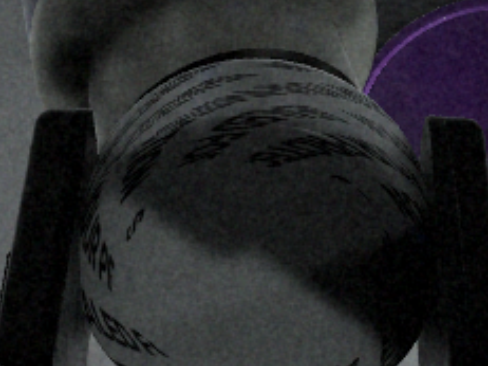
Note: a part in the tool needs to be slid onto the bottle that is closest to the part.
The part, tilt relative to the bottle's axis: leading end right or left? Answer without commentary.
Right
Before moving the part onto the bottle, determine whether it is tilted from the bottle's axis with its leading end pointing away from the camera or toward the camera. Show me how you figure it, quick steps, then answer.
Leading end at (257, 205)
10 mm back along its center line: (255, 249)
If it were straight, that would be at (275, 265)
The difference has a component of 17.2 px toward the camera
At about 6.09 px/mm, that's 17.2 / 6.09 = 2.8 mm
Its rear end leans asin(2.8 / 10) = 16° that way, so its leading end points away from the camera
Answer: Away
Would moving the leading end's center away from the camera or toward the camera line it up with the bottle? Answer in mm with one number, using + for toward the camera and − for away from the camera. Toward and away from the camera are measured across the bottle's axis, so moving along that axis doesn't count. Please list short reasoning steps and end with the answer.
Leading end at (257, 205), bottle at (241, 158)
Gap along the axis ≈ 8.3 mm
Pushed straight on, it lands at (243, 159)
Its miss has a component of 1.9 px away from the camera
Scale that way ≈ 5.98 px/mm
Offset = 1.9 / 5.98 = 0.3 mm
Answer: 0.3
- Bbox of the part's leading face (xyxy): [92, 54, 423, 341]
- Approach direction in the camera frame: [-0.20, -0.64, 0.75]
